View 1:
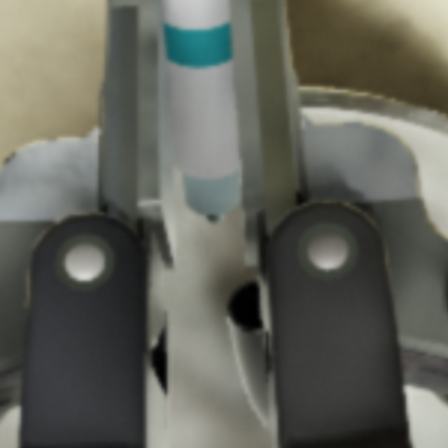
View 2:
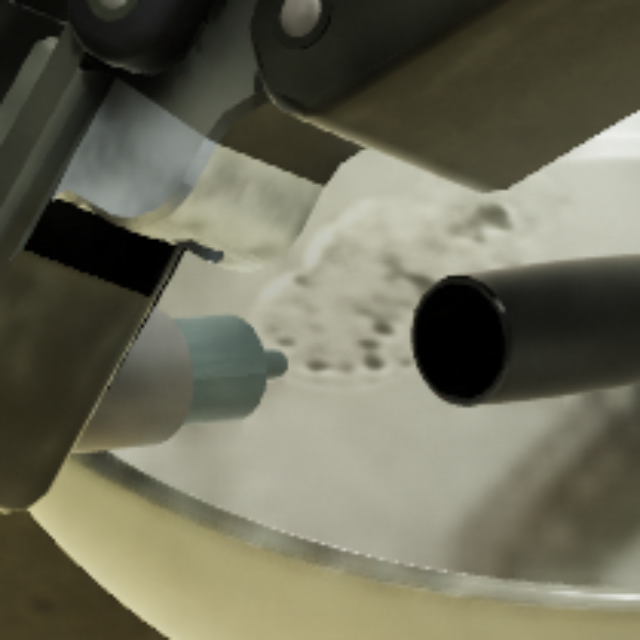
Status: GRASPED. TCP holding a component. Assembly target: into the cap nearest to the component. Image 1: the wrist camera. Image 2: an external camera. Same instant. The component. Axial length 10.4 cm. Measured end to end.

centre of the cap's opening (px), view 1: (258, 305)
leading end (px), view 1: (214, 220)
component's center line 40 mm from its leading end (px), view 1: (199, 26)
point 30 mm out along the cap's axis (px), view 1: (241, 205)
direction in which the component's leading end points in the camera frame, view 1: [0.07, 0.80, 0.60]
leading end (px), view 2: (284, 363)
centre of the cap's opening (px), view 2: (459, 341)
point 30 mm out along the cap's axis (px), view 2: (243, 369)
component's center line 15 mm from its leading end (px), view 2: (159, 374)
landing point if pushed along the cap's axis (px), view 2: (503, 334)
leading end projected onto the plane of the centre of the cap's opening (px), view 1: (236, 320)
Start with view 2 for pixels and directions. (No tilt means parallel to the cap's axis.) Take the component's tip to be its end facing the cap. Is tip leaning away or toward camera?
toward
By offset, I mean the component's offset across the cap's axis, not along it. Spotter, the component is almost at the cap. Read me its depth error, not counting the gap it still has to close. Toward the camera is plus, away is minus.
+5.3 mm
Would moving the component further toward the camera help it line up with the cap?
No
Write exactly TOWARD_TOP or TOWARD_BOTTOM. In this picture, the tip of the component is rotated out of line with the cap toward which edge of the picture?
TOWARD_BOTTOM
